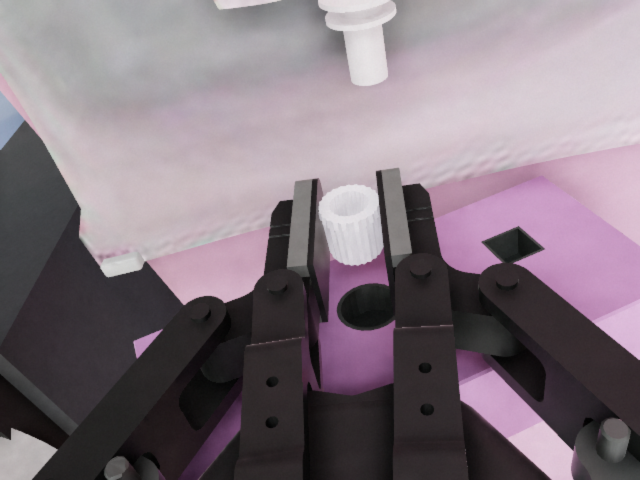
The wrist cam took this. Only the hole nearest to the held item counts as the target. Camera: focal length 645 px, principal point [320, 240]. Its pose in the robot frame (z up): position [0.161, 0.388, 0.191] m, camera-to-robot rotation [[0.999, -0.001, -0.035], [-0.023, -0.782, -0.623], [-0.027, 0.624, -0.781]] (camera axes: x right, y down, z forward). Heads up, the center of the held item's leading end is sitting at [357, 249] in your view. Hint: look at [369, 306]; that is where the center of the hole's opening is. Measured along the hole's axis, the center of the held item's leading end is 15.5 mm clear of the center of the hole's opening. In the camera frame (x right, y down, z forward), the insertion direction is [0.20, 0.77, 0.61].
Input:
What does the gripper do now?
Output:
Tilt the held item's back end 3 degrees away from the camera, pivoting on its leading end. Shift the held item 8 mm toward the camera. Then push it straight in.

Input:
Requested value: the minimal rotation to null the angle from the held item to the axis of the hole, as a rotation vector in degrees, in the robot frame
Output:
[-3, 0, 1]

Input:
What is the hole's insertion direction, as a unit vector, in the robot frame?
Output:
[0.17, -0.98, 0.00]

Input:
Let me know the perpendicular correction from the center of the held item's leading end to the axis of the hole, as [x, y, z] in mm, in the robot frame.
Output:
[0.8, 0.1, 7.9]

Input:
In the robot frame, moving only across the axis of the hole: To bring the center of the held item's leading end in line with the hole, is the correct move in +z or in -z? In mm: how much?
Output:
+z, 8 mm
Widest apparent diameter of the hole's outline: 58 px
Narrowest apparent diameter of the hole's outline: 41 px
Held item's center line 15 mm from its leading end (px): [350, 209]
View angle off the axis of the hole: 46 degrees
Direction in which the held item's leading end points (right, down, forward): [0.18, 0.74, 0.65]
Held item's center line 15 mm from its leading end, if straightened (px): [348, 208]
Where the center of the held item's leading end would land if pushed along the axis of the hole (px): [365, 288]
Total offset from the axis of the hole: 8 mm
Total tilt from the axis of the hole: 3 degrees
